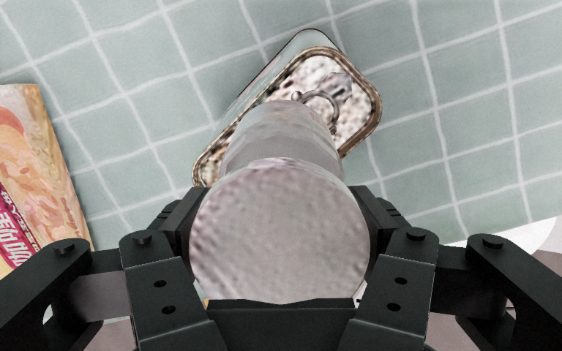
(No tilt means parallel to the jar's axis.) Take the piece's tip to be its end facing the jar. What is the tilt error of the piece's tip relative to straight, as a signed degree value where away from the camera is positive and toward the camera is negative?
+6°

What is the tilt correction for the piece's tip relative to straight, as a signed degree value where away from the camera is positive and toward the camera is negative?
-6°

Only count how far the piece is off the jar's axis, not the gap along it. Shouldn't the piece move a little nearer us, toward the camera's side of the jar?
Yes
